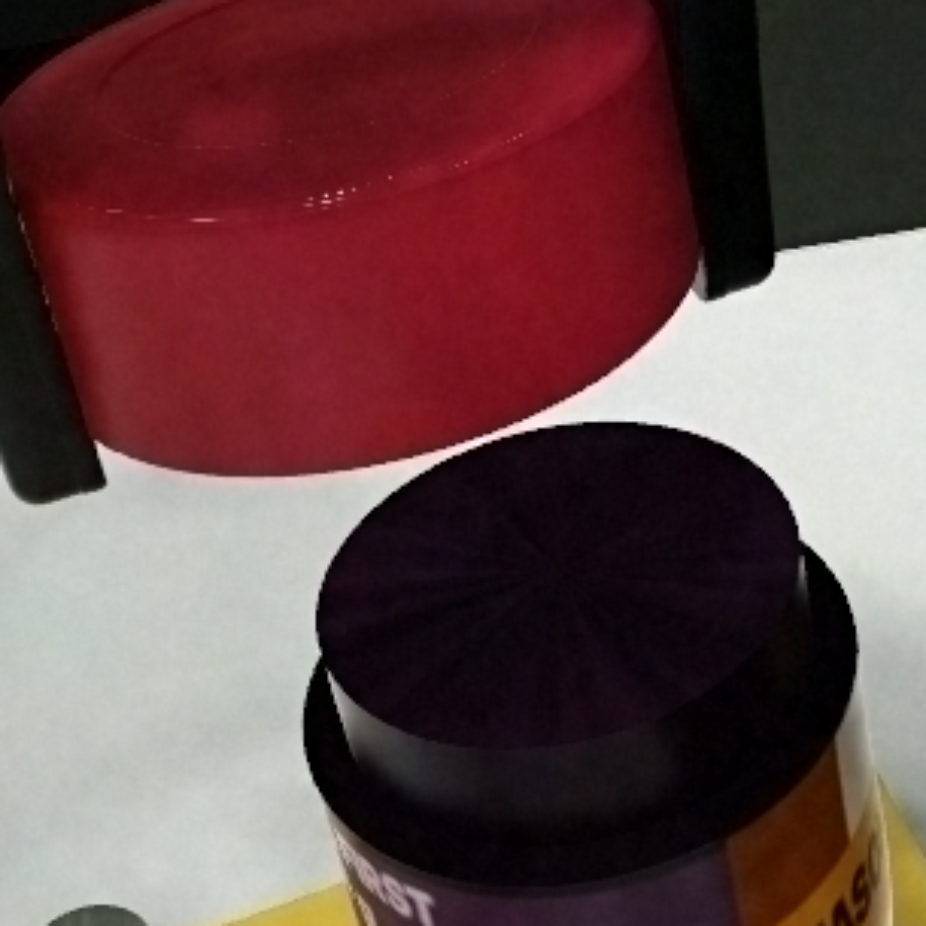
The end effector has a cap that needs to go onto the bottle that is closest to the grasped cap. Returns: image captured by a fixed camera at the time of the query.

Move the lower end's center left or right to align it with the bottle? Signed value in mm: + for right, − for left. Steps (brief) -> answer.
Lower end at [383, 298], bottle at [558, 570]
Gap along the axis ≈ 32.1 mm
Pushed straight on, it lands at [463, 610]
Its miss has a component of 101.6 px left
Scale that way ≈ 11.85 px/mm
Offset = 101.6 / 11.85 = 8.6 mm
Answer: 8.6
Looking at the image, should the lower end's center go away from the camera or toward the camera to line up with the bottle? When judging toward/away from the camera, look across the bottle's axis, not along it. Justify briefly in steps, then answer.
Lower end at [383, 298], bottle at [558, 570]
Gap along the axis ≈ 32.1 mm
Pushed straight on, it lands at [463, 610]
Its miss has a component of 14.9 px toward the camera
Scale that way ≈ 7.53 px/mm
Offset = 14.9 / 7.53 = 2.0 mm
Answer: away
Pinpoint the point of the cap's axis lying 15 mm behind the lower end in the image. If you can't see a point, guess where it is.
[338, 121]
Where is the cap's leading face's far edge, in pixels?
[359, 172]
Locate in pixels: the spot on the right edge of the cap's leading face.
[694, 224]
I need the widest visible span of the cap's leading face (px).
661
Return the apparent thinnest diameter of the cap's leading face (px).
291
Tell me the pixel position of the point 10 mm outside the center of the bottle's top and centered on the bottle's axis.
[538, 479]
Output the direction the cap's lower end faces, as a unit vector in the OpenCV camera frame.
[0.14, 0.88, 0.46]
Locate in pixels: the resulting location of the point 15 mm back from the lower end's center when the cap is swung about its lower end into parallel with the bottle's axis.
[339, 129]
